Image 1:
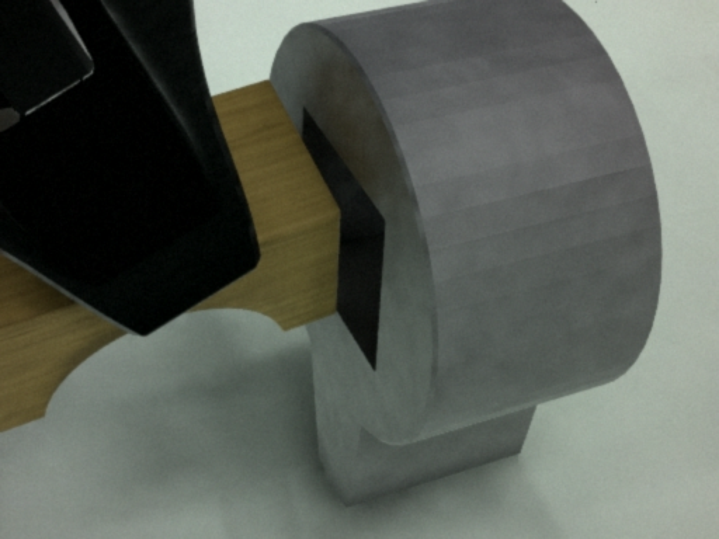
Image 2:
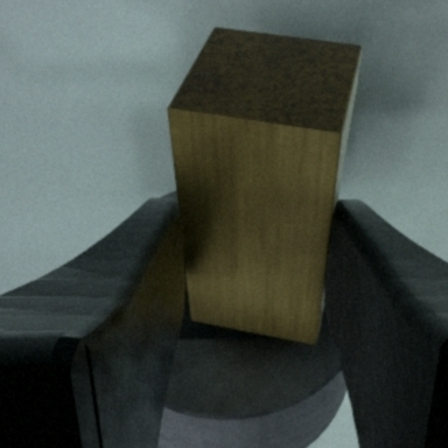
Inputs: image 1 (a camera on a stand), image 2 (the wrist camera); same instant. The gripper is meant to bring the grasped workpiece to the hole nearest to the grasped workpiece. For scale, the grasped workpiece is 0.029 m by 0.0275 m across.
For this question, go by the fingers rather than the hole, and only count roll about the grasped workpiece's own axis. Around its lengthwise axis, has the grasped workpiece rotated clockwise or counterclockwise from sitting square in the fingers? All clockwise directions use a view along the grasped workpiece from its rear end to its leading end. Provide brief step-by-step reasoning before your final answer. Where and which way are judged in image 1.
Across its leading end, its midline runs from (269, 134) to (339, 266)
Square in the fingers, that would run from (271, 149) to (338, 251)
So it's rolled about 14° clockwise
So: clockwise
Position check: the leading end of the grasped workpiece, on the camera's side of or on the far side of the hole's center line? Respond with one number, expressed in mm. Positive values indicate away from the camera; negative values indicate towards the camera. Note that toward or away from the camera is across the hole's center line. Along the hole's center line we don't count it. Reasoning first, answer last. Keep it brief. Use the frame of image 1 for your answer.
Image 1: leading end at (303, 198), hole at (339, 238)
Image 2: leading end at (266, 285), hole at (230, 282)
Let g be the gap along the axis, d the offset away from image 1's camera, and s the offset downward in image 1
s ≈ -7.5 mm
In image 1 it looks 4.0 mm out along the axis: 0.95 g + 0.32 d + 0.01 s = 4.0
In image 2 it looks 8.4 mm across the axis (right is positive): 0.79 d - 0.61 s = 8.4
Solving: g = 2.7 mm, d = 4.8 mm
So: 4.8
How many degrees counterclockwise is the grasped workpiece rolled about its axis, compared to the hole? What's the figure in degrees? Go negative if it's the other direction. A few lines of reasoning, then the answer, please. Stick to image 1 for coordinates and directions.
Across its leading end, its midline runs from (269, 134) to (339, 266)
Matched to the hole, that would run from (271, 149) to (339, 251)
So it's rolled about 14° clockwise
So: -14
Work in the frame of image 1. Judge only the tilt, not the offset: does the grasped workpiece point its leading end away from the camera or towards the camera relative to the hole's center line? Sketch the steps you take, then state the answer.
Leading end at (303, 198)
30 mm back along its center line: (123, 257)
If it were straight, that would be at (120, 239)
The difference has a component of 2.2 px away from the camera
At about 1.09 px/mm, that's 2.2 / 1.09 = 2.0 mm
Its rear end leans asin(2.0 / 30) = 4° that way, so its leading end points towards the camera
So: towards
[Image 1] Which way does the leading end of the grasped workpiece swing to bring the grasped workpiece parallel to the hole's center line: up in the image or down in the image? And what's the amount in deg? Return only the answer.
5 deg down
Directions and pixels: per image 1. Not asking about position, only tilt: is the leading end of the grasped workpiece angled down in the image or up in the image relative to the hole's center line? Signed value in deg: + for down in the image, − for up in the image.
-5
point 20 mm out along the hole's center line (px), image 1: (218, 267)
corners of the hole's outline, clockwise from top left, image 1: (302, 104), (385, 220), (375, 373), (300, 252)
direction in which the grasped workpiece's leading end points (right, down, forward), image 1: [0.91, -0.32, 0.26]
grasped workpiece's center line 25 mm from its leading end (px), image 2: (267, 210)
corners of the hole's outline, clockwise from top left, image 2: (169, 232), (293, 232), (299, 338), (159, 339)
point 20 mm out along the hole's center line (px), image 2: (228, 232)
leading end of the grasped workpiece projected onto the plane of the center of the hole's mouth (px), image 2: (265, 291)
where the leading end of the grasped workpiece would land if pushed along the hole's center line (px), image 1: (318, 194)
